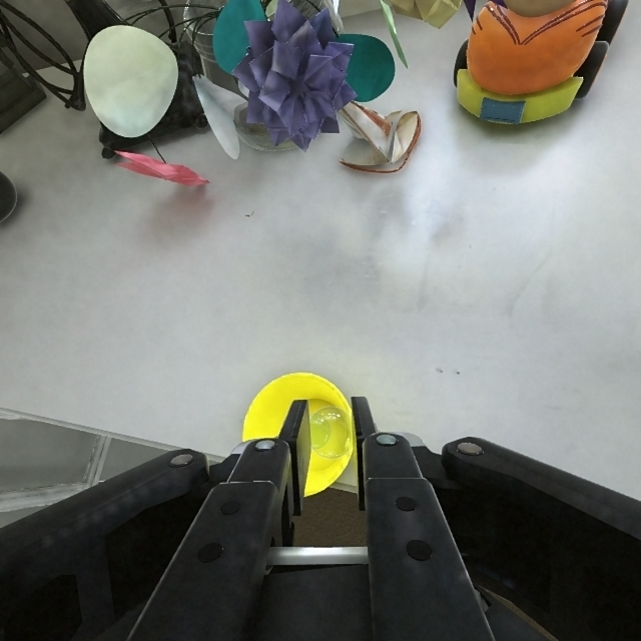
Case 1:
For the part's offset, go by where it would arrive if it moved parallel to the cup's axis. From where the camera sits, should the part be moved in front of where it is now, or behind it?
behind
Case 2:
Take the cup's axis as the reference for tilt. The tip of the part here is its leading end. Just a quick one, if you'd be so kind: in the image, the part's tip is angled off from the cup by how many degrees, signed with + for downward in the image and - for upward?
-10°
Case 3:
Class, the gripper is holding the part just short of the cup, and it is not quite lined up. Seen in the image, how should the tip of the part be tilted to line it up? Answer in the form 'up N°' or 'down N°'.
down 10°
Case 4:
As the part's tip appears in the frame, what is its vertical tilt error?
Tip tilted up
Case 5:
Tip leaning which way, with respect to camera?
Away from the camera.
